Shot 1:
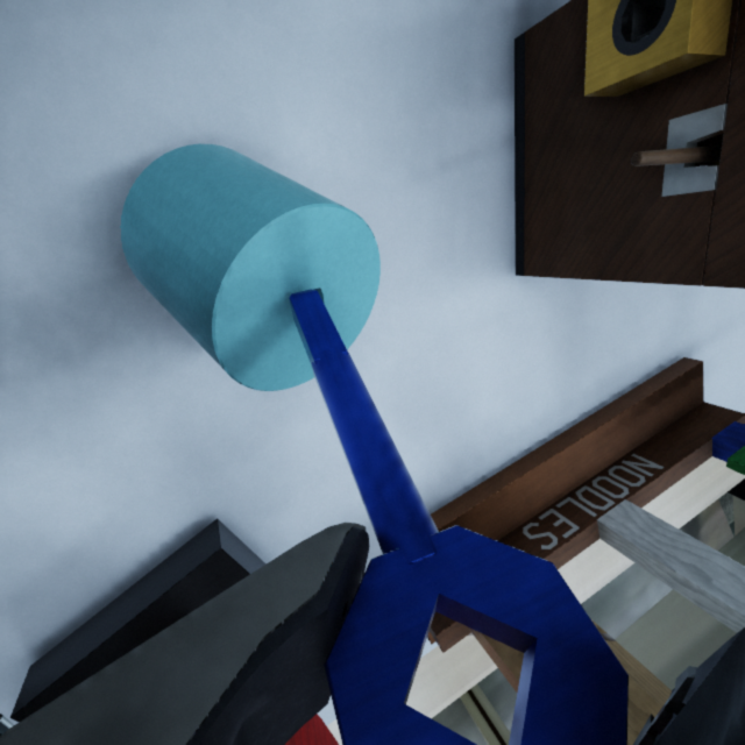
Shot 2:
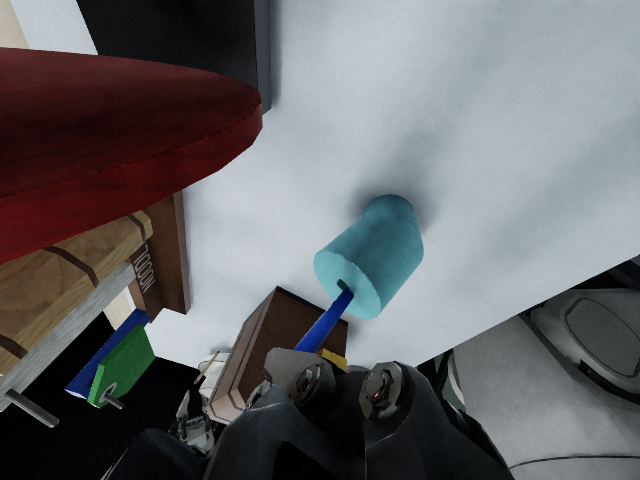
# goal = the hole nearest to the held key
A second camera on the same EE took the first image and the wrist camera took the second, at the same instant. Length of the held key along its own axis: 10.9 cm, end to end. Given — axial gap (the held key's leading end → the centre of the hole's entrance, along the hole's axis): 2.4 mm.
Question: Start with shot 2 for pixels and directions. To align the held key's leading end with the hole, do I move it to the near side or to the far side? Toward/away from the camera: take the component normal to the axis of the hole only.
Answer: far side
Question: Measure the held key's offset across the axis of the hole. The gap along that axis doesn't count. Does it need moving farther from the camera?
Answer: Yes.
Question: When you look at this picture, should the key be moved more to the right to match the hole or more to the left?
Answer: left
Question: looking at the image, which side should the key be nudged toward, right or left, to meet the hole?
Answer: left
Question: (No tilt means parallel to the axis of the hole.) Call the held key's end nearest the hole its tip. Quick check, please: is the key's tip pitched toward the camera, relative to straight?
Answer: No
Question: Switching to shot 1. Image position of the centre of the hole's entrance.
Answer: (309, 308)
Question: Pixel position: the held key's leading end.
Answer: (303, 300)
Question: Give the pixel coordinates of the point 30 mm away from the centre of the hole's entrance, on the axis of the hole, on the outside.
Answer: (379, 360)
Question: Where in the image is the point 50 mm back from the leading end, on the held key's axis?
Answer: (361, 432)
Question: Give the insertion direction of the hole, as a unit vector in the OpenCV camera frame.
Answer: [-0.69, -0.53, 0.50]
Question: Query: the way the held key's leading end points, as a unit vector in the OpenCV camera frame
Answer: [-0.35, -0.64, 0.68]
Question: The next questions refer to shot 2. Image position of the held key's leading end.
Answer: (348, 293)
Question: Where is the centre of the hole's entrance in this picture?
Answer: (343, 286)
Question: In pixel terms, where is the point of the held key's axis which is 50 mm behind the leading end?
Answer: (310, 343)
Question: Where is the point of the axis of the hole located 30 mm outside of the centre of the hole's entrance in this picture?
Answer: (313, 315)
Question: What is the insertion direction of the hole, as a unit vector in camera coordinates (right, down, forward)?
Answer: [0.68, -0.53, 0.51]
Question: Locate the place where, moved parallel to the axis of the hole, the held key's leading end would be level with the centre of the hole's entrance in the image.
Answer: (350, 291)
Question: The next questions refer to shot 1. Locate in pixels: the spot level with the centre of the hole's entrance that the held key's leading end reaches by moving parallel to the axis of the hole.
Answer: (297, 296)
